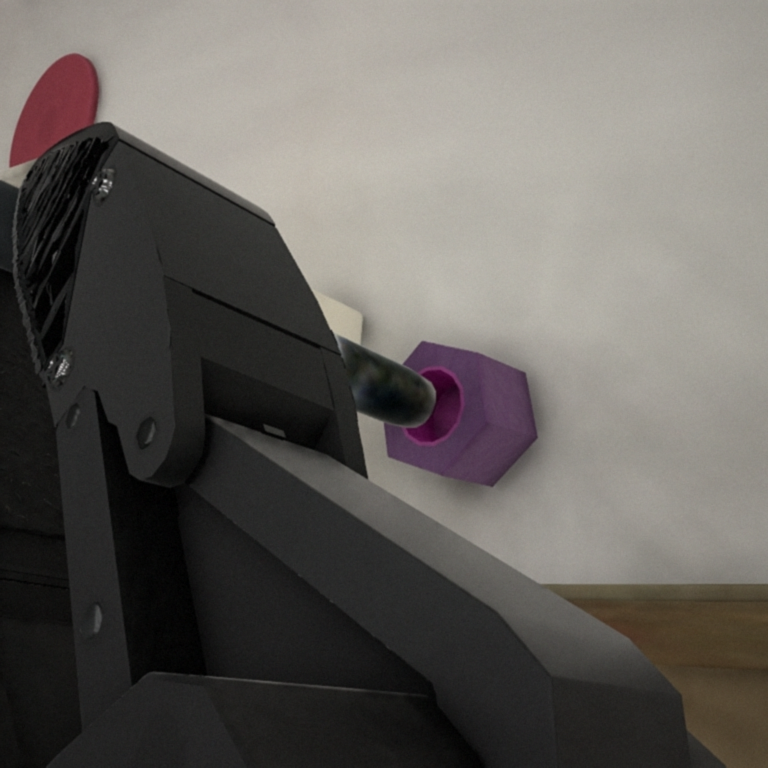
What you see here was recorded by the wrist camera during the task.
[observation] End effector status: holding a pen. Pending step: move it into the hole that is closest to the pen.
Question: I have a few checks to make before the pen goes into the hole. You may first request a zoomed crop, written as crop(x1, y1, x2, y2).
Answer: crop(290, 280, 530, 520)
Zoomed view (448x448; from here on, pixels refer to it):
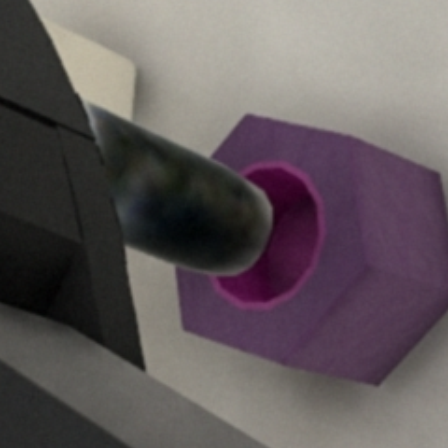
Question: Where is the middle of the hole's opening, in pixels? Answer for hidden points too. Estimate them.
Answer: [261, 234]
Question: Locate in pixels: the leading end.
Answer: [239, 231]
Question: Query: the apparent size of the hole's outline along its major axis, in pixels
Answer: 139 px
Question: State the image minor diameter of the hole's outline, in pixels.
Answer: 107 px
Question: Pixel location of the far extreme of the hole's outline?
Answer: [211, 218]
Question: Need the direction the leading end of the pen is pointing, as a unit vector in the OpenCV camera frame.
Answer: [0.67, 0.30, 0.68]
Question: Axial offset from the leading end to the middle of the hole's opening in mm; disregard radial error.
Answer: 12 mm
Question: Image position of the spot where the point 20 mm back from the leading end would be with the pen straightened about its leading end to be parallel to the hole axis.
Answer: [149, 203]
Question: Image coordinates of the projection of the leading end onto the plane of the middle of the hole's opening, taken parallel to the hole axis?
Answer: [287, 246]
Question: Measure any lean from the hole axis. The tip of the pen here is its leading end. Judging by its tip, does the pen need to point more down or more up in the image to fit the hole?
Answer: up
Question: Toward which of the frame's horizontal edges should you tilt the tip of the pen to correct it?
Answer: Toward the top edge
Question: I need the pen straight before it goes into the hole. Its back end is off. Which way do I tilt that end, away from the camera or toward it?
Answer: Toward the camera.
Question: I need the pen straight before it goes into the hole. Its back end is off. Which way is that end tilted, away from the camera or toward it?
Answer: Away from the camera.
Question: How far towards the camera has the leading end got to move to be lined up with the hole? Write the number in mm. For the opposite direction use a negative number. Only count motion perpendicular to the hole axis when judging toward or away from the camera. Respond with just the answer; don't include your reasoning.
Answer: -5
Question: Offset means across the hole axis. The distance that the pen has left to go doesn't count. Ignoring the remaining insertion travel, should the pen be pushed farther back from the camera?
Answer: Yes.
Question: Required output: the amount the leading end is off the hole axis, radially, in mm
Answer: 6 mm
